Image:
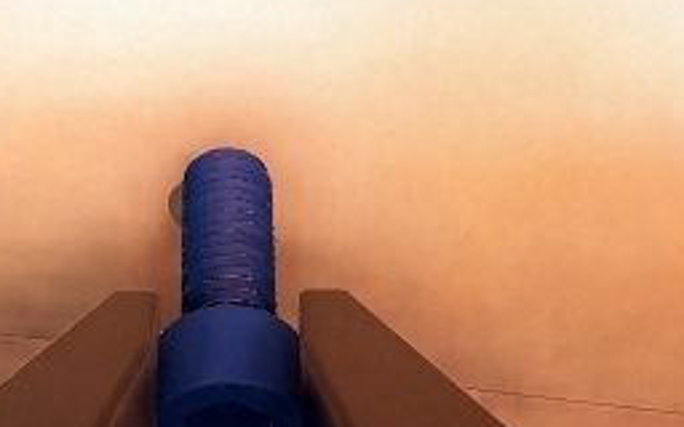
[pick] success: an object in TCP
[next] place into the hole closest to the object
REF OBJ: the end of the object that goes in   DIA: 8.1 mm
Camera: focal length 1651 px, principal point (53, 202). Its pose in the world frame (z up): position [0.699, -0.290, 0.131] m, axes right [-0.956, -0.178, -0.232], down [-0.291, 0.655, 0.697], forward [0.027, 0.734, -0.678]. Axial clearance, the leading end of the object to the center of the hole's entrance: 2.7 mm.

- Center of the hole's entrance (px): (215, 211)
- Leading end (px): (227, 179)
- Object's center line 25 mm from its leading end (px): (229, 396)
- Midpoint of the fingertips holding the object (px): (239, 323)
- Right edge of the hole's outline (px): (261, 221)
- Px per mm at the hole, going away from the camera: 7.2
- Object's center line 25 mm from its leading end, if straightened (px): (178, 390)
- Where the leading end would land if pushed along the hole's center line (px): (231, 159)
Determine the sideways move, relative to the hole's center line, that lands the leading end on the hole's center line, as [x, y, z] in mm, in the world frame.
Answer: [-0.3, 7.2, 0.0]
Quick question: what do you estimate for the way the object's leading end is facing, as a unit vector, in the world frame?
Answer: [0.16, 0.03, -0.99]
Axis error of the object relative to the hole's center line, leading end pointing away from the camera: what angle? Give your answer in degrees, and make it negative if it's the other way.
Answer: 1
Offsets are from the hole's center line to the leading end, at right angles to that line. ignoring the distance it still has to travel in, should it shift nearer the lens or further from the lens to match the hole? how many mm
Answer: further from the lens, 7.2 mm
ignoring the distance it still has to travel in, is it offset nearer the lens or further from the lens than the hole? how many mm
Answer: nearer the lens, 7.2 mm
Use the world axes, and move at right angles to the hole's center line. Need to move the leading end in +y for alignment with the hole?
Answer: Yes
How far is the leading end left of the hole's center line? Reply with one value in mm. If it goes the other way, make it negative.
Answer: -0.4
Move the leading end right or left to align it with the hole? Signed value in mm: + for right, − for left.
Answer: -0.4
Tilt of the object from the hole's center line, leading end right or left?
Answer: Left
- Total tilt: 10°
